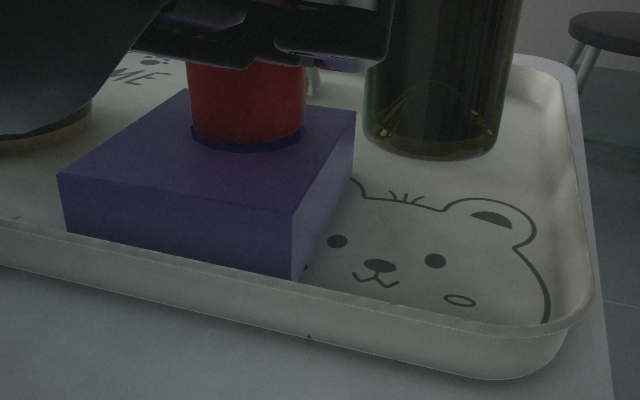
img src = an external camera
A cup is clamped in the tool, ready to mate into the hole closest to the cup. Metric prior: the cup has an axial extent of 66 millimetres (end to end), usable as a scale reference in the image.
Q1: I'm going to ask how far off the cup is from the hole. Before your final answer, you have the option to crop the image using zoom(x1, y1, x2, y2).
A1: zoom(140, 10, 370, 240)
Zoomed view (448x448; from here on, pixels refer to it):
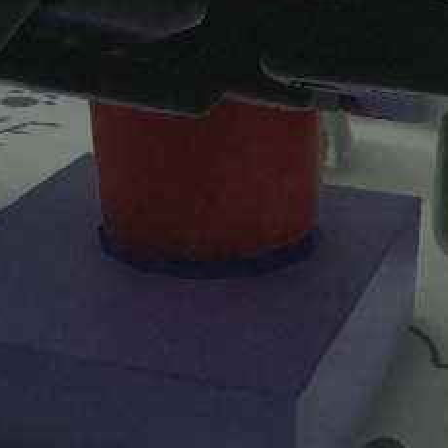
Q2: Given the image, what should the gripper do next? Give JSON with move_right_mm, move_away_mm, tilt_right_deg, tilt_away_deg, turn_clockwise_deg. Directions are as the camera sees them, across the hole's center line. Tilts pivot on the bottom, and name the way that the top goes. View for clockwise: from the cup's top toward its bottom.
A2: {"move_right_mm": -0.2, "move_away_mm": -1.9, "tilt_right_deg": 2, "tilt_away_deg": 2, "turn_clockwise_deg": 0}
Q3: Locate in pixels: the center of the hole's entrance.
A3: (211, 232)
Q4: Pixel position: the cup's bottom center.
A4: (212, 211)
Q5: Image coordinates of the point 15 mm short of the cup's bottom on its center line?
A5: (207, 141)
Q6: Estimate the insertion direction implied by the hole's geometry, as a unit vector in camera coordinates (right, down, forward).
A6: [-0.04, 0.87, 0.49]
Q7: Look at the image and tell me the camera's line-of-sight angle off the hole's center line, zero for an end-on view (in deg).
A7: 67°
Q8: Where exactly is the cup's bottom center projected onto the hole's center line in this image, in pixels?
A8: (211, 215)
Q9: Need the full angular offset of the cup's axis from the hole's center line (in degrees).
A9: 3°
